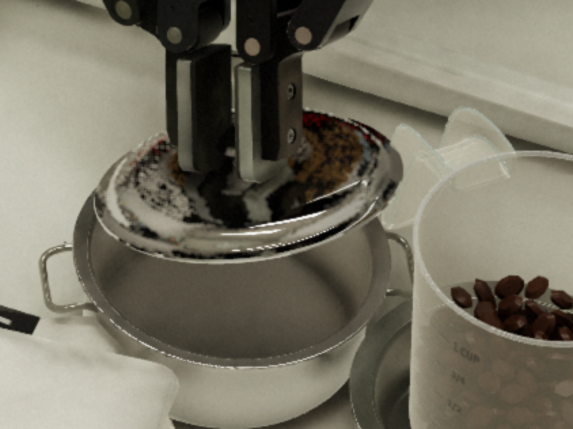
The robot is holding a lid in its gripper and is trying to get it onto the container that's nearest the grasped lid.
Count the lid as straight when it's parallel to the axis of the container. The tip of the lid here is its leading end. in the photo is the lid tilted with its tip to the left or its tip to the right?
right
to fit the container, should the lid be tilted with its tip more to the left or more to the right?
left
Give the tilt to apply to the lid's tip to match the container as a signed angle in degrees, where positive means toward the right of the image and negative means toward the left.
-13°
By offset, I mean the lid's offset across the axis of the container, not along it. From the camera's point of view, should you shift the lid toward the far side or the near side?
The near side
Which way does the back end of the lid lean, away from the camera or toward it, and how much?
Away from the camera, 16 degrees.
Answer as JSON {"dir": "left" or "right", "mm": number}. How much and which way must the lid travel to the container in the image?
{"dir": "left", "mm": 2.7}
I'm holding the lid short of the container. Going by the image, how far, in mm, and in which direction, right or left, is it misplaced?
2.7 mm, right
